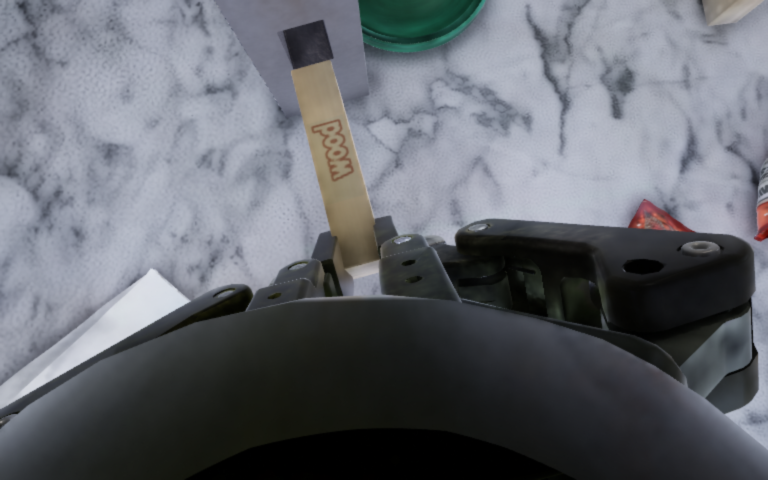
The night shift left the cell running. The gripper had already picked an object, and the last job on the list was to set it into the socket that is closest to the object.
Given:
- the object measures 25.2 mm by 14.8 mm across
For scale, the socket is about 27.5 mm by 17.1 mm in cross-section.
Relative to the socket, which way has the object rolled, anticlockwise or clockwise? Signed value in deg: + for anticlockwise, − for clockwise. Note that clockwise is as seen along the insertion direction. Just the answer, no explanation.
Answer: 1

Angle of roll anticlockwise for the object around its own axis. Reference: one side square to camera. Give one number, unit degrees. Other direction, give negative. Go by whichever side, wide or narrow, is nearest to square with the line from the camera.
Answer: 3

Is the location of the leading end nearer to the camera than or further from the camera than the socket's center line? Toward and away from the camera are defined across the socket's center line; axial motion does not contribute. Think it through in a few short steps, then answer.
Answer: Leading end at (317, 83), socket at (307, 46)
Gap along the axis ≈ 13.8 mm
Pushed straight in, it lands at (308, 50)
Its miss has a component of 4.1 px further from the camera
Scale that way ≈ 1.44 px/mm
Offset = 4.1 / 1.44 = 2.8 mm
Answer: Further

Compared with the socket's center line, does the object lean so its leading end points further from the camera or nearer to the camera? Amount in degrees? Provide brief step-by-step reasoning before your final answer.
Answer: If it were straight, the object would be seen about 64° from end-on
It's seen about 57° from end-on
Its rear end leans 64 - 57 = 7° nearer to the camera, so its leading end points further from the camera
Answer: Further, 7 deg

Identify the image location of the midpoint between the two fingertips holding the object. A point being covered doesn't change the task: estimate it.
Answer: (362, 251)

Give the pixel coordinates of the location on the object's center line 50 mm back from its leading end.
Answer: (349, 204)

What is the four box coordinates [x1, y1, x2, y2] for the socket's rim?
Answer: [276, 19, 334, 69]

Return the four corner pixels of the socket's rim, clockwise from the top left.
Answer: (276, 32), (323, 19), (334, 58), (293, 69)

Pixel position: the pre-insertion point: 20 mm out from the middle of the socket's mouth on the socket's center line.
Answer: (320, 95)

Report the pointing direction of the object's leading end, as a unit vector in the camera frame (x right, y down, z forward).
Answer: [-0.26, -0.94, 0.22]

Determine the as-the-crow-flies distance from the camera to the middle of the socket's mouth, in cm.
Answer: 19.3 cm
